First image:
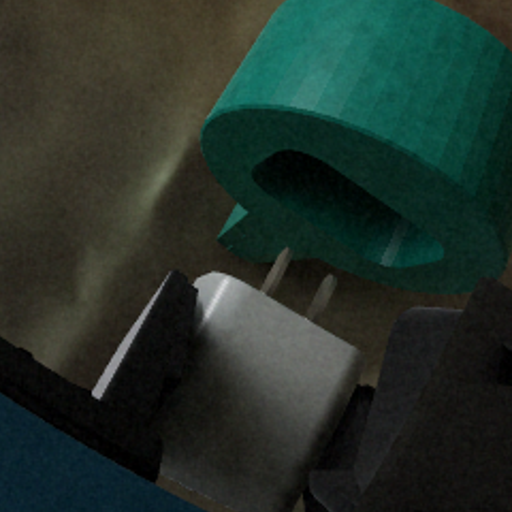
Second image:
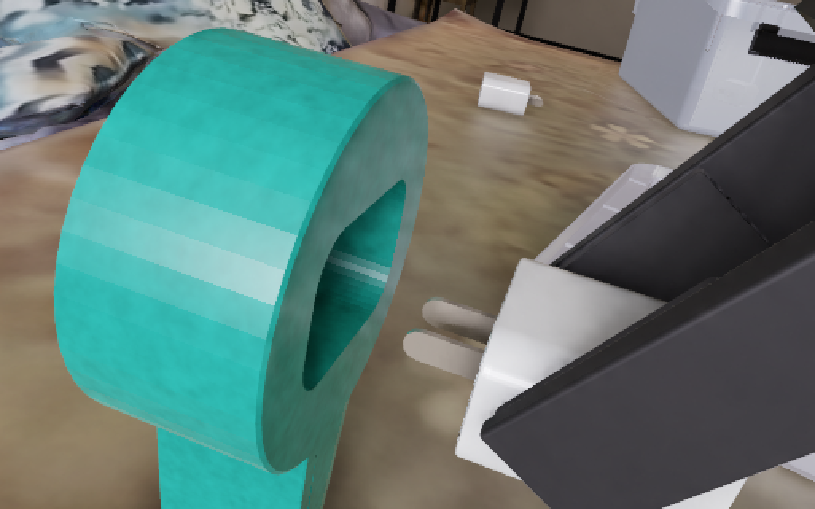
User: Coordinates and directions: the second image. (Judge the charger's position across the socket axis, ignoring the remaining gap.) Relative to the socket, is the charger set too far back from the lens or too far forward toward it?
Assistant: Too far back from the lens, 2.4 mm.
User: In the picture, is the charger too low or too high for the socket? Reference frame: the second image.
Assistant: It's too low in the picture.
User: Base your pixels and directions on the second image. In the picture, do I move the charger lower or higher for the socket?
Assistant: Move it higher in the picture.
